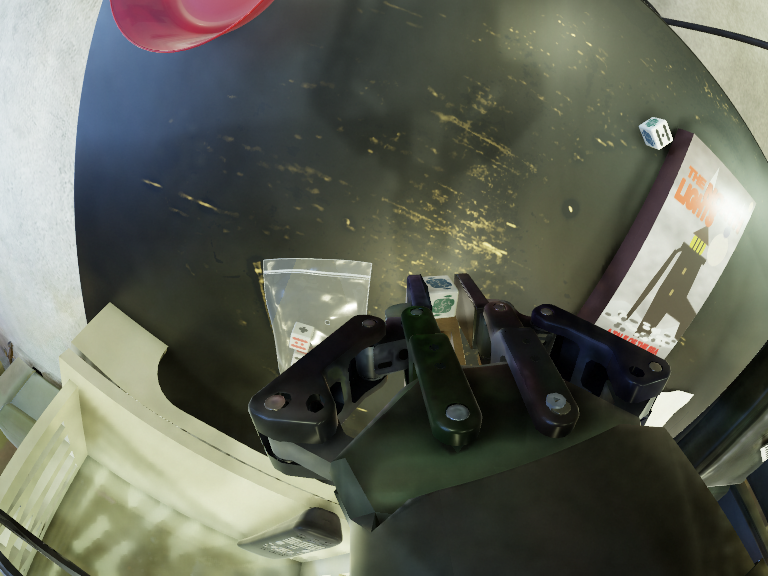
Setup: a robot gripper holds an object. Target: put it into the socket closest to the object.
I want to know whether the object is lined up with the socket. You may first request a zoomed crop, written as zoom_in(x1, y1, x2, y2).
zoom_in(380, 260, 510, 390)
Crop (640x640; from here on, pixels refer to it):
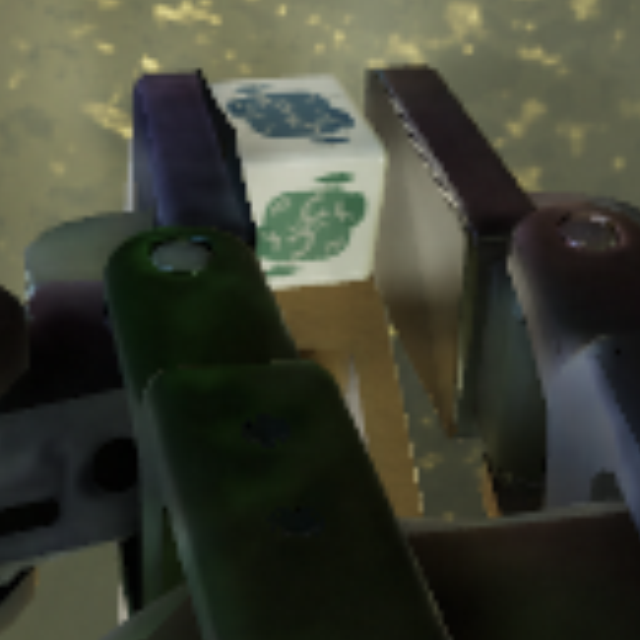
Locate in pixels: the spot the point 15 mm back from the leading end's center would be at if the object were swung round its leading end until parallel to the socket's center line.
(291, 121)
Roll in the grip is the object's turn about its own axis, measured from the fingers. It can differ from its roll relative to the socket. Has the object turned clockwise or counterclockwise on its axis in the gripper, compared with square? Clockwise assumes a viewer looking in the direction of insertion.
Counterclockwise
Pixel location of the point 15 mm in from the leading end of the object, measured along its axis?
(291, 121)
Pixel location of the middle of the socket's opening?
(272, 402)
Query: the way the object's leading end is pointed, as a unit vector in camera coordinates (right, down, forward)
[-0.03, 0.85, 0.52]
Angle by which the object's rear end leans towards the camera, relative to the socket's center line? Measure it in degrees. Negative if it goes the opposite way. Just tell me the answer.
0
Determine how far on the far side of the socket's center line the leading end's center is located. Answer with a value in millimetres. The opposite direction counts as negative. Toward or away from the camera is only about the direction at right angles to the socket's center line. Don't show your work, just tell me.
-4
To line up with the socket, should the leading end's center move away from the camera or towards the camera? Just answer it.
Away
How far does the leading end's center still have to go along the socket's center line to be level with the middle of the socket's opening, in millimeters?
24 mm
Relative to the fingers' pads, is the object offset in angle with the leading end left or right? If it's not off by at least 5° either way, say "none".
none
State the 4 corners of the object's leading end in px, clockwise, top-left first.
(180, 209), (323, 197), (374, 284), (221, 299)
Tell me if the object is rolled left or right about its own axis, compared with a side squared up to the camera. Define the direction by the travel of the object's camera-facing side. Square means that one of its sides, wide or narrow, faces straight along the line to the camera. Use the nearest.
Right
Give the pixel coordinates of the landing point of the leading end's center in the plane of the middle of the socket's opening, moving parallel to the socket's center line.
(251, 424)
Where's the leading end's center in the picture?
(275, 246)
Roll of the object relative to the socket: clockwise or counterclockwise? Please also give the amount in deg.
Counterclockwise, 13°
